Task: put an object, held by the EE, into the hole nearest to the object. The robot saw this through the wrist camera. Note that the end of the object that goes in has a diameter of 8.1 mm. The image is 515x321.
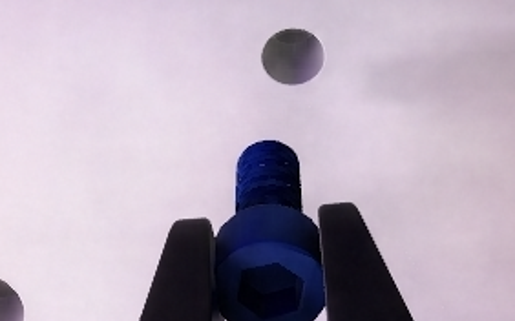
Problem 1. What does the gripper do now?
Swing the object's back end 4 deg farther from the camera, pivoting on its leading end. Move the object 3.7 mm right and 2.5 mm closer to the camera. Then guide it straight in.
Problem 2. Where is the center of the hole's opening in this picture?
[293, 57]
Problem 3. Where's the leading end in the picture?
[268, 165]
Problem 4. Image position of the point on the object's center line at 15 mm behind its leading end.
[269, 226]
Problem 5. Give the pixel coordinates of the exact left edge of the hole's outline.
[262, 58]
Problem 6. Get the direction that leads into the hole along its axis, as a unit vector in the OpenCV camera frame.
[0.05, -0.57, 0.82]
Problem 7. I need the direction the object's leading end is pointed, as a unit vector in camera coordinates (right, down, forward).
[0.05, -0.51, 0.86]
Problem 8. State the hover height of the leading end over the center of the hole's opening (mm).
25.8
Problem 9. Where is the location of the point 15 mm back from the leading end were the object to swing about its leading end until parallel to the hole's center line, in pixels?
[267, 233]
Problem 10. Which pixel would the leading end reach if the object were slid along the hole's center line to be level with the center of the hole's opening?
[268, 73]
